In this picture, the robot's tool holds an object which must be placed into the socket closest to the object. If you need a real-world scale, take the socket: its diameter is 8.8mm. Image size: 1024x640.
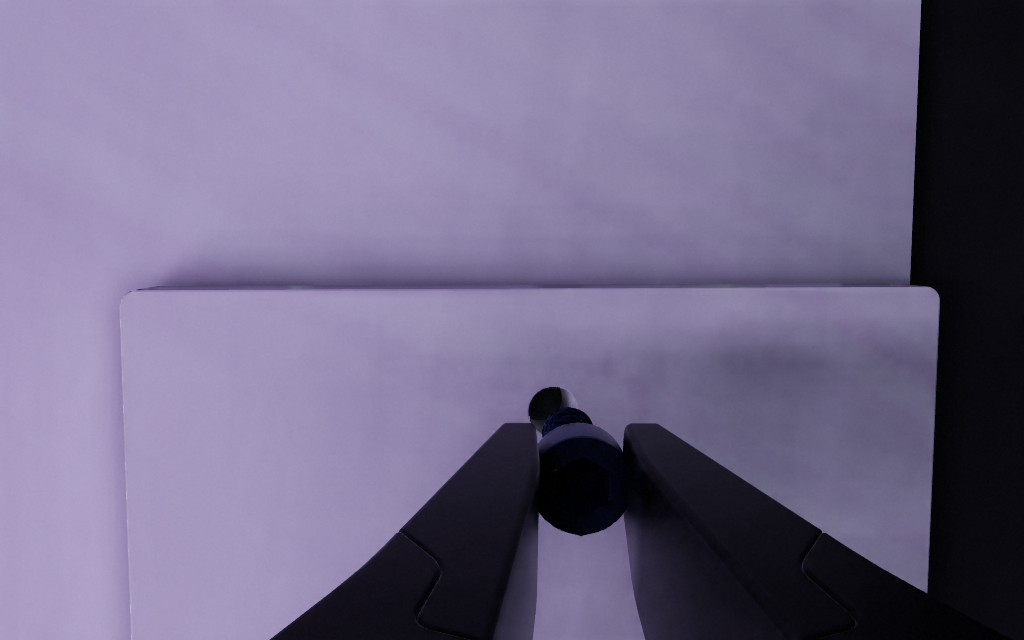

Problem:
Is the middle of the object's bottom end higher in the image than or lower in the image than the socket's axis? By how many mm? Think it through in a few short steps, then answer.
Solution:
Leading end at [568, 432], socket at [552, 411]
Gap along the axis ≈ 25.7 mm
Pushed straight in, it lands at [539, 402]
Its miss has a component of 8.9 px toward the top of the picture
Scale that way ≈ 5.44 px/mm
Offset = 8.9 / 5.44 = 1.6 mm
So: higher, 1.6 mm
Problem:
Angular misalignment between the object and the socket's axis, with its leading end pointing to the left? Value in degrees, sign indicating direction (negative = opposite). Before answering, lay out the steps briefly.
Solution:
Leading end at [568, 432]
20 mm back along its center line: [577, 468]
If it were straight, that would be at [599, 464]
The difference has a component of 21.7 px to the left
At about 7.54 px/mm, that's 21.7 / 7.54 = 2.9 mm
Its rear end leans asin(2.9 / 20) = 8° that way, so its leading end points to the right
So: -8
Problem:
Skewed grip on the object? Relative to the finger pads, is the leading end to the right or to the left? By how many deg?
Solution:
right, 1°
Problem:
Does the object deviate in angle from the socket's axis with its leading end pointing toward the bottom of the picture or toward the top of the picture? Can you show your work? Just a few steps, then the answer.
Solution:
Leading end at [568, 432]
20 mm back along its center line: [577, 468]
If it were straight, that would be at [599, 464]
The difference has a component of 4.0 px toward the bottom of the picture
At about 7.58 px/mm, that's 4.0 / 7.58 = 0.5 mm
Its rear end leans asin(0.5 / 20) = 1° that way, so its leading end points toward the top of the picture
So: up
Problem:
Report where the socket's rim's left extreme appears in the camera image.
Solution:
[528, 411]
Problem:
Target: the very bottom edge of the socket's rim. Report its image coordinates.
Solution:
[552, 435]
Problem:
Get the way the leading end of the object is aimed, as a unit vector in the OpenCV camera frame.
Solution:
[0.00, -0.11, 0.99]
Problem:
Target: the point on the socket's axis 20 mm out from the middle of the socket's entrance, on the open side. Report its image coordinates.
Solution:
[576, 434]
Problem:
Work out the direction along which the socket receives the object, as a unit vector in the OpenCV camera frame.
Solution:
[-0.14, -0.08, 0.99]
